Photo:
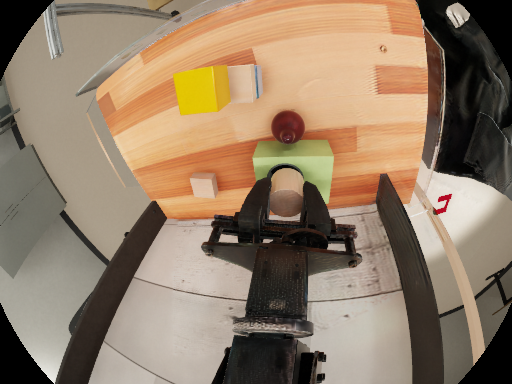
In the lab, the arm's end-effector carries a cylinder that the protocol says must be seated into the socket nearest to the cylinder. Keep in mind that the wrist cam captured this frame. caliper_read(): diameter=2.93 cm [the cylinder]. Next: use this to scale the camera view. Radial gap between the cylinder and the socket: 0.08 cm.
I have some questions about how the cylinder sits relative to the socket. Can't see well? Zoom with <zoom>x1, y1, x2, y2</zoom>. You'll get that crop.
<zoom>240, 120, 340, 220</zoom>
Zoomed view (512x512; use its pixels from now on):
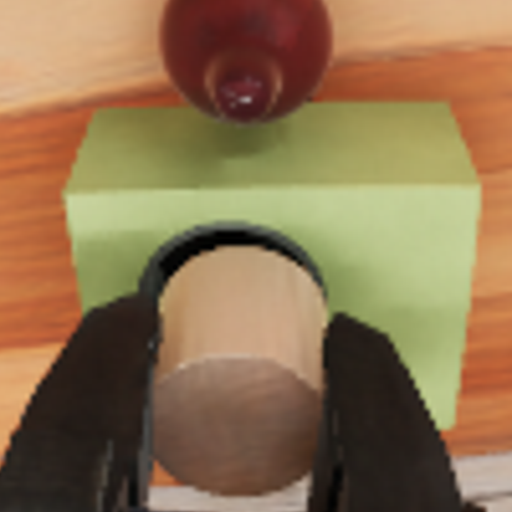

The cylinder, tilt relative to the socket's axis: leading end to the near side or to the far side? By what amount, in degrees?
far side, 0.1°

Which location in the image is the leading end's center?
[242, 316]

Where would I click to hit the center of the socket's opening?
[232, 304]

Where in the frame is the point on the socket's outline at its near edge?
[235, 230]

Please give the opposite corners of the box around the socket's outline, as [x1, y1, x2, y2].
[147, 230, 317, 371]

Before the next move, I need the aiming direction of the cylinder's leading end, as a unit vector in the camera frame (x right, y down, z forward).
[0.16, -0.62, 0.77]

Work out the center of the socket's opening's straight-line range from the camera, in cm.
17.8 cm

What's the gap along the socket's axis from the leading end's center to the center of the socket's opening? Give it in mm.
6 mm

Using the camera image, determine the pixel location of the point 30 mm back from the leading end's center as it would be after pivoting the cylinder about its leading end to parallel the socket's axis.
[235, 431]

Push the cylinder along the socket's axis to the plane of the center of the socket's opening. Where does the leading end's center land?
[243, 295]
